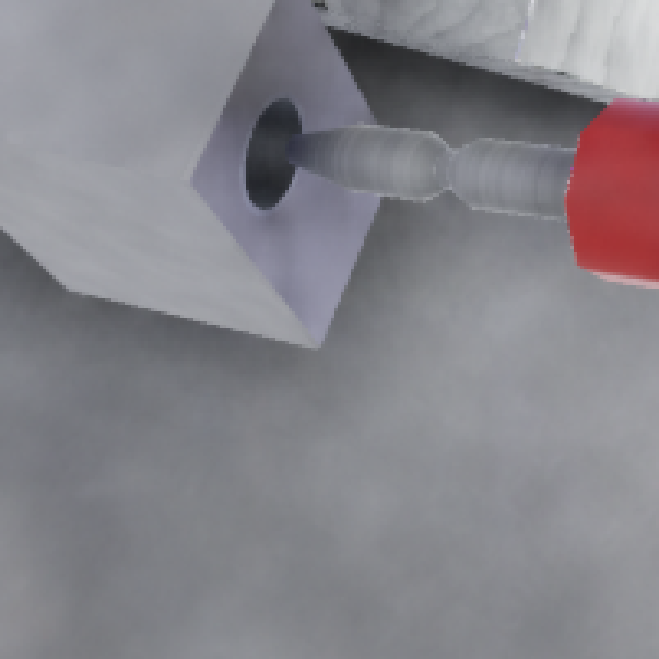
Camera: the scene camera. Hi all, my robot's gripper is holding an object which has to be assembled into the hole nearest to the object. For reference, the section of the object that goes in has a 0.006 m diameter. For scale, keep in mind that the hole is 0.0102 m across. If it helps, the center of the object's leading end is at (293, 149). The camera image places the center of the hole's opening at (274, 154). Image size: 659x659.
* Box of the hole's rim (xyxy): [244, 99, 302, 209]
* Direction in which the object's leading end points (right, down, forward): [-0.91, -0.12, 0.40]
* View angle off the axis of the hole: 63°
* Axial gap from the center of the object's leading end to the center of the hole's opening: 1.7 mm
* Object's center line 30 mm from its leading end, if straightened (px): (610, 217)
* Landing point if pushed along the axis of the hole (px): (275, 146)
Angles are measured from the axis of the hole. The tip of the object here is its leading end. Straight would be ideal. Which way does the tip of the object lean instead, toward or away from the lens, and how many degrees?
Away from the lens, 13°
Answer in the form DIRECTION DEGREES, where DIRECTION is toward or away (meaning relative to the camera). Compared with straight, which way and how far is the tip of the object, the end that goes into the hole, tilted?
away 13
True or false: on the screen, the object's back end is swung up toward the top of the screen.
True
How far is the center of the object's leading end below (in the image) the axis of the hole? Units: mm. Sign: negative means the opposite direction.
-0.8
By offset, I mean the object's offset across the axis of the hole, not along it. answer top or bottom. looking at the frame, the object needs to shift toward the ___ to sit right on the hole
bottom
